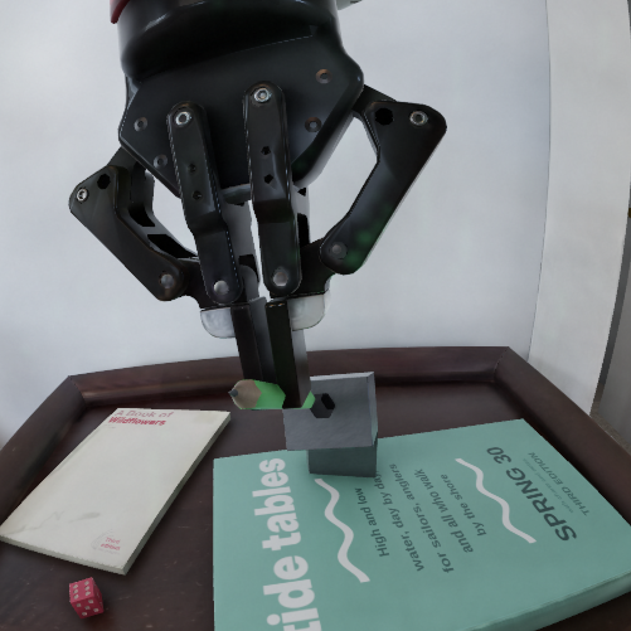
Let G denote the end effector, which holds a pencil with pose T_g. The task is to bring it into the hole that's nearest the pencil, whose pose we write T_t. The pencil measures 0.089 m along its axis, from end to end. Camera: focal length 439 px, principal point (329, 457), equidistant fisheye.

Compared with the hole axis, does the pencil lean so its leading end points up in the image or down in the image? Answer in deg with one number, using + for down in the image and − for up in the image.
7

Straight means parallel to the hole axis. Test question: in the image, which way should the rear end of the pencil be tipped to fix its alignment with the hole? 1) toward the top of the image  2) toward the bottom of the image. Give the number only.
2

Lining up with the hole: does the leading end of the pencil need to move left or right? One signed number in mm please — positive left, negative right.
-6

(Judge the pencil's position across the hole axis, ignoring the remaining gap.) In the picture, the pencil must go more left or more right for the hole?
More right

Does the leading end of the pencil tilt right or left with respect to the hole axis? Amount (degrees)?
0°

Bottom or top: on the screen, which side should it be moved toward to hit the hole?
bottom

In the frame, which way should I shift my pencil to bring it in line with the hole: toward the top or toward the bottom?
bottom

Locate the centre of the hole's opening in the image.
(321, 406)

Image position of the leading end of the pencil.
(305, 399)

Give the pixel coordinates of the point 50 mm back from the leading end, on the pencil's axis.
(273, 396)

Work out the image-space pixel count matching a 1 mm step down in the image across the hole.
2.2

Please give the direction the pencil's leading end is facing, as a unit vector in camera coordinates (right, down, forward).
[0.16, -0.11, 0.98]

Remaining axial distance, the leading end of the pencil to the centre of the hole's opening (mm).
Hard to tell from nearly end-on: about 0 to 12 mm. A look from the side would settle it.

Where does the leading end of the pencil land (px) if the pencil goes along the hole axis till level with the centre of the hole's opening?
(308, 398)

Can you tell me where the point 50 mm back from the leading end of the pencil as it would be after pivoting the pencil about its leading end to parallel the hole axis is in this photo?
(274, 415)
